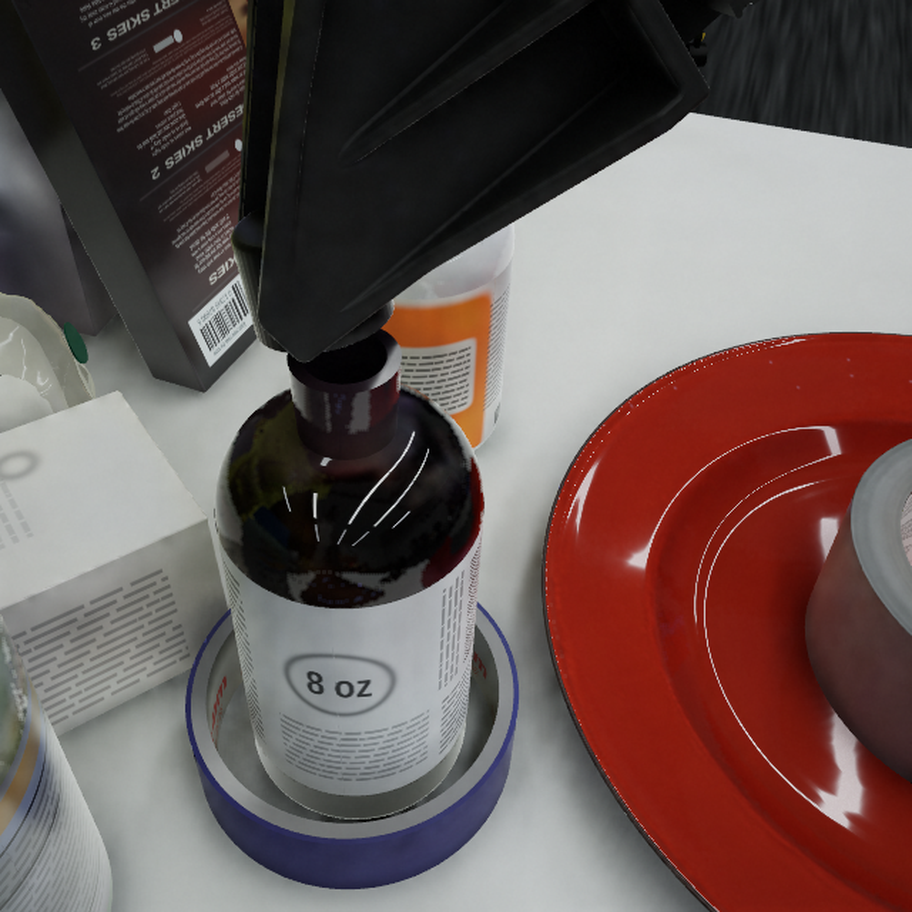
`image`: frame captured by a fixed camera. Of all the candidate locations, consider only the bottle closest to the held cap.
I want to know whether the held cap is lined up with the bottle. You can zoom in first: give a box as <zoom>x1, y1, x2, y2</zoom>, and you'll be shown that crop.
<zoom>160, 200, 420, 460</zoom>
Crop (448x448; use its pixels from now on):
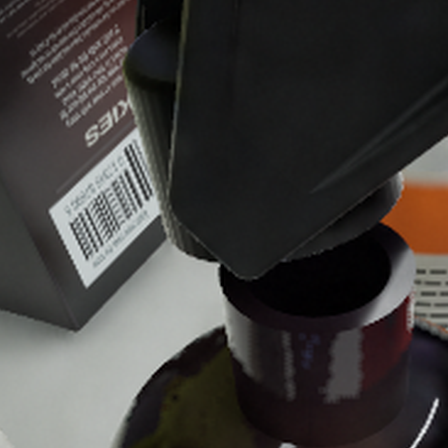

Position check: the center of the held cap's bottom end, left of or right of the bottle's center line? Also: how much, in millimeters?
Left, 3 mm

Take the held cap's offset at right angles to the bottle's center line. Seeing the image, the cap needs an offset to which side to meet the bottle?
The right

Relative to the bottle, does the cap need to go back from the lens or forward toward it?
Forward toward the lens, 3 mm.

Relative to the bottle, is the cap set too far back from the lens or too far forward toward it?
Too far back from the lens, 3 mm.

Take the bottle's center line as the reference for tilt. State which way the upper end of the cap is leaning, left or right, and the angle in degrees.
Left, 10 degrees

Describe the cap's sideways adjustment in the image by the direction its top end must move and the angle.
Right, 10°

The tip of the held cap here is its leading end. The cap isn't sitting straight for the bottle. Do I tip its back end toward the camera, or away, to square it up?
Toward

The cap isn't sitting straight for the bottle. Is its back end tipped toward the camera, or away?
Away
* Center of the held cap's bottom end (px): [284, 205]
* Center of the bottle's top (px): [318, 268]
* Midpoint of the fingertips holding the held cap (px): [185, 191]
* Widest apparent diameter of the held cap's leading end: 242 px
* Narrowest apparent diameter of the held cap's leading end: 108 px
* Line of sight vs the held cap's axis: 64°
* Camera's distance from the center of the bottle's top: 20.4 cm
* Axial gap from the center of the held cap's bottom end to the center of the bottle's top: 7 mm
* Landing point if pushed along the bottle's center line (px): [288, 252]
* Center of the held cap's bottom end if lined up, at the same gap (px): [315, 220]
